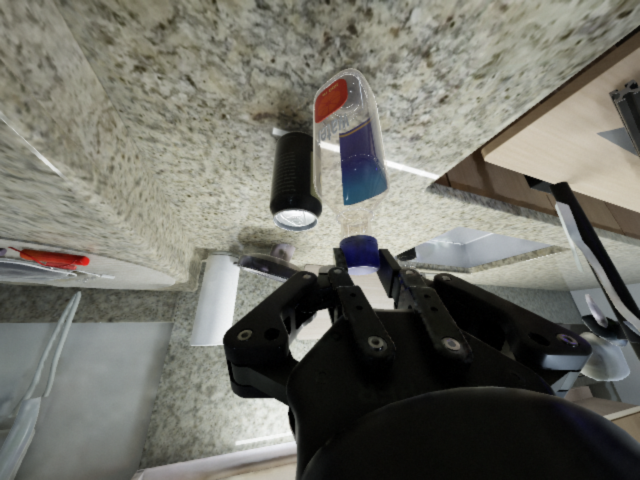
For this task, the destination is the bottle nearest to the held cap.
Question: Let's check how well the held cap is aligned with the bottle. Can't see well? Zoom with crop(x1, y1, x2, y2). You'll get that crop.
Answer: crop(310, 200, 410, 300)
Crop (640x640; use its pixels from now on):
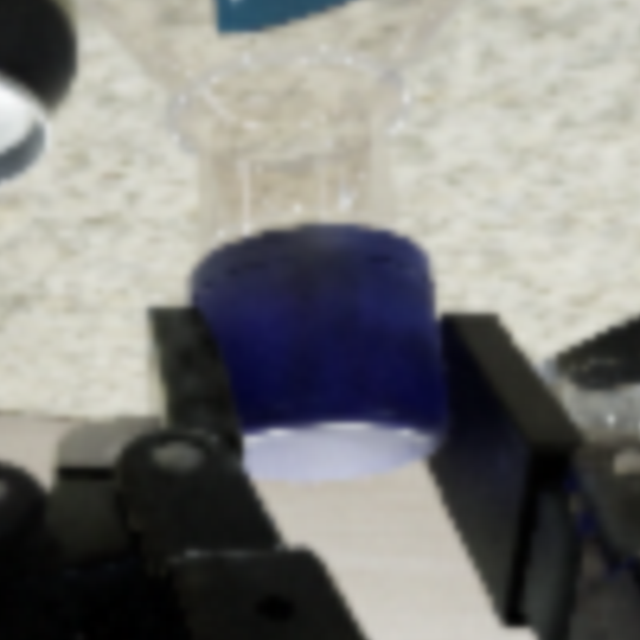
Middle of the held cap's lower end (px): [307, 275]
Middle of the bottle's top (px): [299, 246]
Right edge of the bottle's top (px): [400, 237]
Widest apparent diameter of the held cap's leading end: 245 px
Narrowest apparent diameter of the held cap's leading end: 96 px
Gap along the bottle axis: 4.3 mm
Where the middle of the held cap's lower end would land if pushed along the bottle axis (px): [304, 244]

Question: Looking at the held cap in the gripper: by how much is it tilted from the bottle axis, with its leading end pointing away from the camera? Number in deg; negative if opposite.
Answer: 1.9
